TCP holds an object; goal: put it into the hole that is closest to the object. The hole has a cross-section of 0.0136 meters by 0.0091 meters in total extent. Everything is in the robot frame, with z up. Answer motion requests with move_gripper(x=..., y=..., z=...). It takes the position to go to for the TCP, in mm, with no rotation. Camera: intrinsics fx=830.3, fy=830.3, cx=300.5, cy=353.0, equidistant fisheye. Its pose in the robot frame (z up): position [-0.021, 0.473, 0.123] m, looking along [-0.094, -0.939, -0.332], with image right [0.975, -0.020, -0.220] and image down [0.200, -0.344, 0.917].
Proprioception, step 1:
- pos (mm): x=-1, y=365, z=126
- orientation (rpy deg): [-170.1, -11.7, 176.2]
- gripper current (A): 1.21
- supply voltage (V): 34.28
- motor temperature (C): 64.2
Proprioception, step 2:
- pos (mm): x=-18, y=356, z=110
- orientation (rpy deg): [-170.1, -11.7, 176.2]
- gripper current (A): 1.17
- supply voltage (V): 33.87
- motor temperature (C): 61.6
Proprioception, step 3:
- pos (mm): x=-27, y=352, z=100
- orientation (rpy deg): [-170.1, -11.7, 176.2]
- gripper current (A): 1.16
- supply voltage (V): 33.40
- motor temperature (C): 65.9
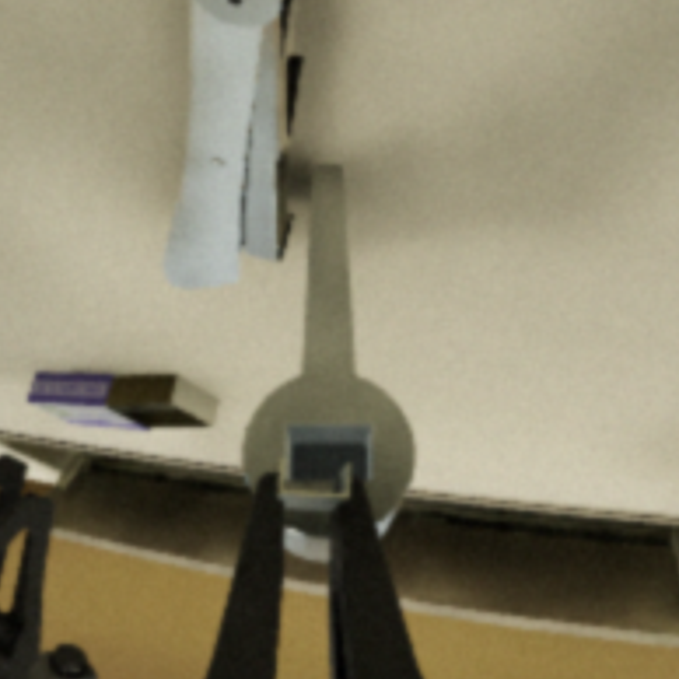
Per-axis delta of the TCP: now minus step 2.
x=-9, y=-4, z=-10

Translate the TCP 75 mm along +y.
move_gripper(x=-27, y=427, z=100)

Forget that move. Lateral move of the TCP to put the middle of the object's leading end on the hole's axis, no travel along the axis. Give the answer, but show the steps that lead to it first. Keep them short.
Now at x=-27, y=352, z=100
Move by x=2, y=0, z=-8
x: -27 + 2 = -25
y: 352 + 0 = 352
z: 100 - 8 = 92
Answer: move_gripper(x=-25, y=352, z=92)

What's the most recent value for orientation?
[-170.1, -11.7, 176.2]
